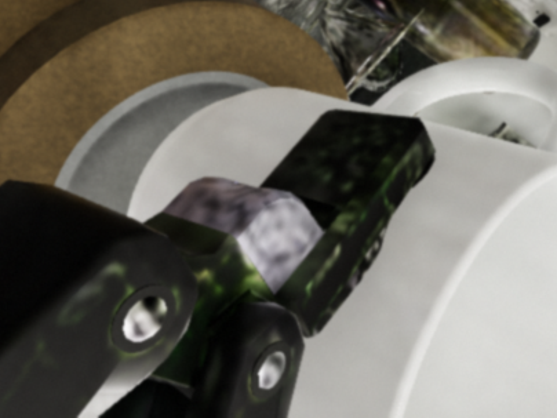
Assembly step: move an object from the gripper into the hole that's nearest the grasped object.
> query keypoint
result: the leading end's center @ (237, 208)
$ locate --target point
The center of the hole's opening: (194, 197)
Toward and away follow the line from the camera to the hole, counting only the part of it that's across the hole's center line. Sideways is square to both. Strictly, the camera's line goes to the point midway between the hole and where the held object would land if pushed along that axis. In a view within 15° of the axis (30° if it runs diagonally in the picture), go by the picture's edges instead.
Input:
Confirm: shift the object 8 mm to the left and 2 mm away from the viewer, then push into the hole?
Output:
No. Tilt the object's rear end 11° to the left and 6° away from the viewer, pivoting on its leading end. Then make that move, and push it straight in.
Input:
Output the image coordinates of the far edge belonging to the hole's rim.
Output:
(247, 260)
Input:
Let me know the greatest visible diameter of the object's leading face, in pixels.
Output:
243
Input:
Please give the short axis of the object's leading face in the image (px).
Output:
181
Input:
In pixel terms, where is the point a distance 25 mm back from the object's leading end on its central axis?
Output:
(291, 240)
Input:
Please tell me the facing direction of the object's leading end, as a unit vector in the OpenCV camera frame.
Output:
[-0.67, -0.17, 0.72]
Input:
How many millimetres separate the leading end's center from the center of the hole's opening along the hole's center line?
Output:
18 mm
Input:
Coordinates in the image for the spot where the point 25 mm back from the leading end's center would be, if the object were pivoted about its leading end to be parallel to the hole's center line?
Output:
(281, 260)
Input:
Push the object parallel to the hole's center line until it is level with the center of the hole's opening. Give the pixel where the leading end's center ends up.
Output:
(211, 178)
